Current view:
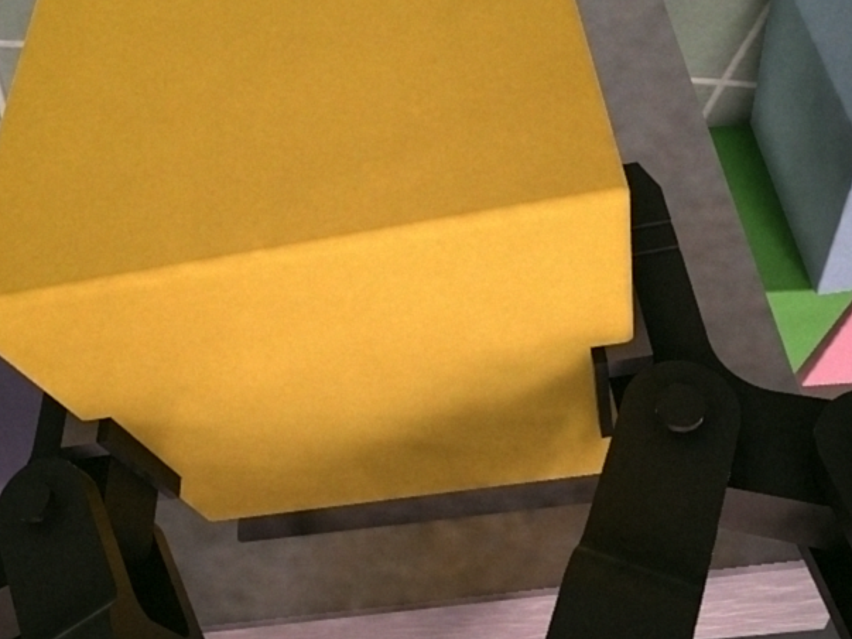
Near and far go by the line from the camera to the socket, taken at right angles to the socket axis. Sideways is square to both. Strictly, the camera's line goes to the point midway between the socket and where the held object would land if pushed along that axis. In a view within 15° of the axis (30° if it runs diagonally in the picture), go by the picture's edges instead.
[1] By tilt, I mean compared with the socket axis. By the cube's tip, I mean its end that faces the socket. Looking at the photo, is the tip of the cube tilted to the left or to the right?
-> To the left.
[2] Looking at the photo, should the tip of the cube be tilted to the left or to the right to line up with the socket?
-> To the right.
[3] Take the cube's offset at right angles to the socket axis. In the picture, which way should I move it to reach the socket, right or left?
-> left
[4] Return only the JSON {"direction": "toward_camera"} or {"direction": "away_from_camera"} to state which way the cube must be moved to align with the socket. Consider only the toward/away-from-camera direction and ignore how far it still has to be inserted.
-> {"direction": "away_from_camera"}
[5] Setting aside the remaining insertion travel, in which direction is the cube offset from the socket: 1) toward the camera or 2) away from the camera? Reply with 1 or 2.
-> 1
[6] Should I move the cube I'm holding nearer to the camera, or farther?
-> I should move it farther.
